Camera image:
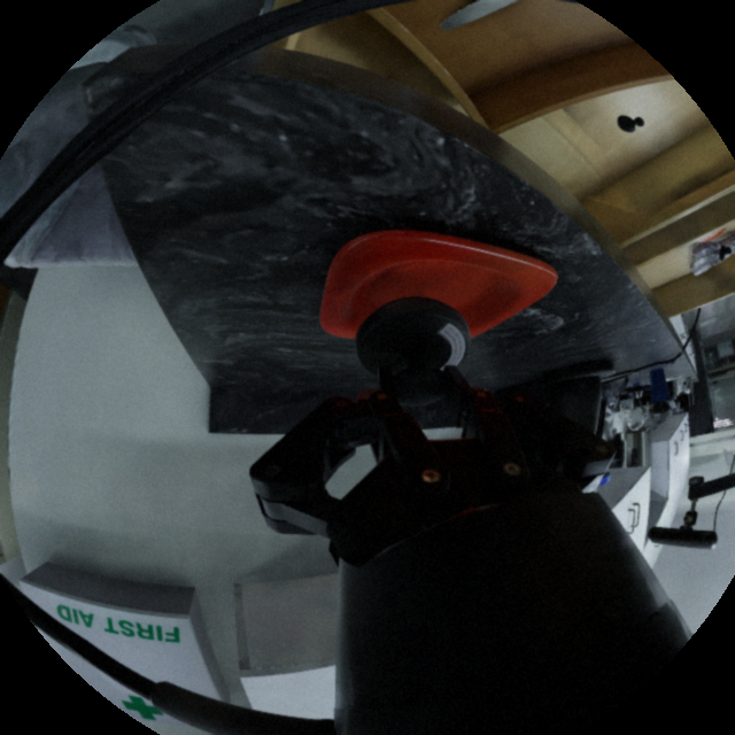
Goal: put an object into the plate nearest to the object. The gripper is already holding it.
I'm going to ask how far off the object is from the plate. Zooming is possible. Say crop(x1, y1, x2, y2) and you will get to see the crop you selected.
crop(240, 110, 630, 500)
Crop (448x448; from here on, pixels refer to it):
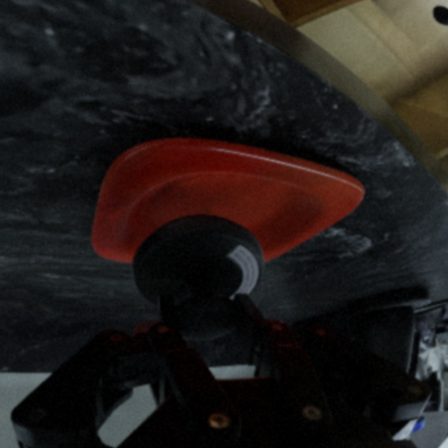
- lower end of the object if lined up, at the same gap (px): [222, 260]
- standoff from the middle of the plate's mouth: 20.1 mm

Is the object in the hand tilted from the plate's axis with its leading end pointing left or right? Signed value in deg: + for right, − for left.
-4

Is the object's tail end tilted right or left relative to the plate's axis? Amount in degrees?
4 degrees right

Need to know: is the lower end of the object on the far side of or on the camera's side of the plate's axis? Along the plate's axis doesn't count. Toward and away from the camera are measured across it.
camera's side

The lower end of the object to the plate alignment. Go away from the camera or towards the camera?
away
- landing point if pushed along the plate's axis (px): [194, 227]

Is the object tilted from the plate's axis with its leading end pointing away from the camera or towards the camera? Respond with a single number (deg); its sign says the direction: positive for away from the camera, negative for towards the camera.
25
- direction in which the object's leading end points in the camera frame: [-0.01, -0.79, 0.61]
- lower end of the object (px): [197, 259]
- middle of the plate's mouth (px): [219, 230]
